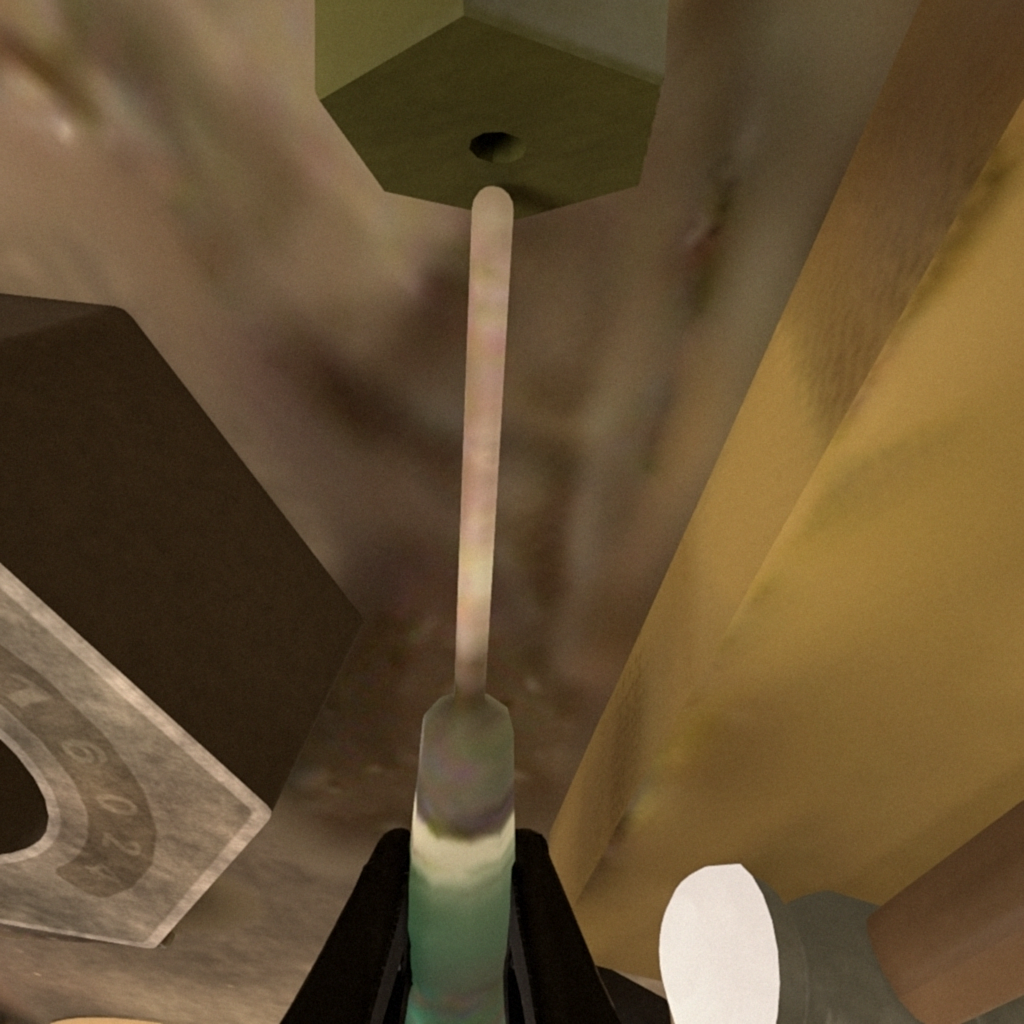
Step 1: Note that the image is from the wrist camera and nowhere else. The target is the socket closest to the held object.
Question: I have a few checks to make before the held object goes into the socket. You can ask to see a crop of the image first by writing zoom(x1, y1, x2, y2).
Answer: zoom(330, 50, 770, 490)
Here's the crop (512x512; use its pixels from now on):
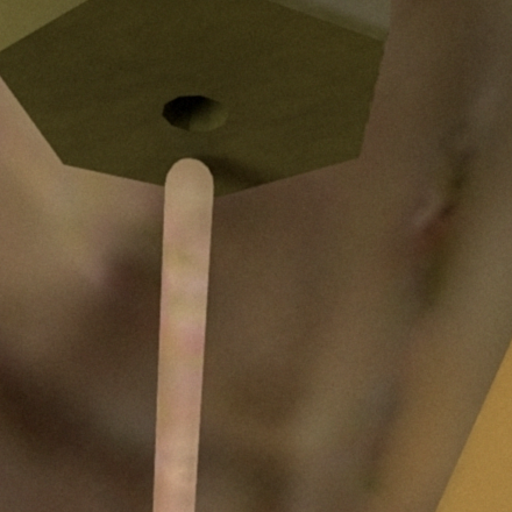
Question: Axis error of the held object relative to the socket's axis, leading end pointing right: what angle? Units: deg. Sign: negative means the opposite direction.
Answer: 1.5
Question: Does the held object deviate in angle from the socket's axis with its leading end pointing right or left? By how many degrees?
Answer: right, 1.5°
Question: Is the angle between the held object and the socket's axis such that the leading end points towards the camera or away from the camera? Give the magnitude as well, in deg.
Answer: towards, 14.0°
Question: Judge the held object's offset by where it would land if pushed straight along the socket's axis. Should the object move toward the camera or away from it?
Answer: toward
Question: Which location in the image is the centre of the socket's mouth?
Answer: x=195, y=114
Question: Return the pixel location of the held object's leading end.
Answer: x=190, y=158
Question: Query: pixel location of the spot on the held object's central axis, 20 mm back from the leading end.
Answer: x=178, y=407
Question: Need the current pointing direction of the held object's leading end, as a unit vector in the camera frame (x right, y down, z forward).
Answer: [0.07, -0.94, -0.33]
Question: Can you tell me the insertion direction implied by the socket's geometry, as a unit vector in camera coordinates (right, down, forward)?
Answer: [0.03, -0.99, -0.10]
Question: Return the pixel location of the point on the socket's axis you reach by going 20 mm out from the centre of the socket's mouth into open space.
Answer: x=187, y=394
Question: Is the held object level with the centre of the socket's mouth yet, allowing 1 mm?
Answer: yes
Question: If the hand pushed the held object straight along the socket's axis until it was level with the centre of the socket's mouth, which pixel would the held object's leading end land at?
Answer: x=190, y=152
